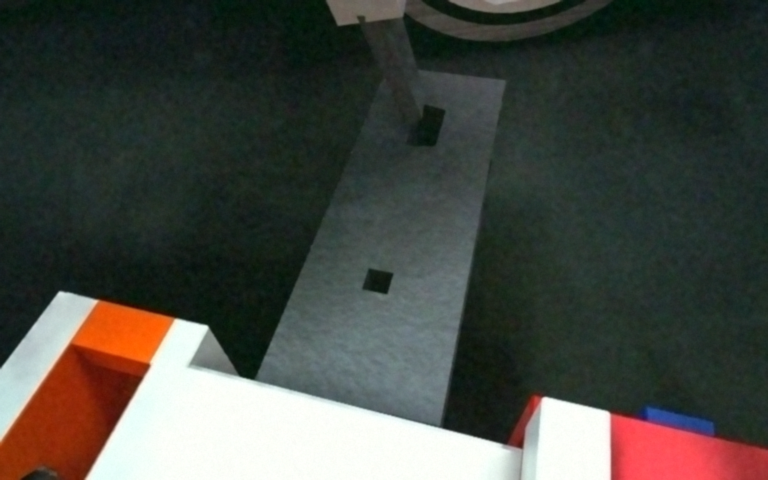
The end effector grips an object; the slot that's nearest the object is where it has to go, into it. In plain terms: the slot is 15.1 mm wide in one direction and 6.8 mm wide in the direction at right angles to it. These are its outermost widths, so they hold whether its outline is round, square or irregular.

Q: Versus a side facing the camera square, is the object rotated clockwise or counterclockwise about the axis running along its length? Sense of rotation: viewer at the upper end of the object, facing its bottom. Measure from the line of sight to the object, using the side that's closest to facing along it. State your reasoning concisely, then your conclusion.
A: Across its bottom, its midline runs from (407, 110) to (424, 109)
Square to the camera, that would run from (407, 113) to (424, 106)
So it's rolled about 22° clockwise
Answer: clockwise

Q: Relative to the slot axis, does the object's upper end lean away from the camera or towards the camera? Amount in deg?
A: towards, 13 degrees

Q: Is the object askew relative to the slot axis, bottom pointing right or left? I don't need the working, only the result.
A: right

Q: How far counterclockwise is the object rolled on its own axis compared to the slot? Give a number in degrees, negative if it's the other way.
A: 5
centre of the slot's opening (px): (426, 125)
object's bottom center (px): (416, 110)
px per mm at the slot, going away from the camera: 2.8
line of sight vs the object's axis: 41 degrees
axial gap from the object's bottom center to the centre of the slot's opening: 4.1 mm
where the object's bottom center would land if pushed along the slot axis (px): (415, 124)
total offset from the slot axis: 2.6 mm
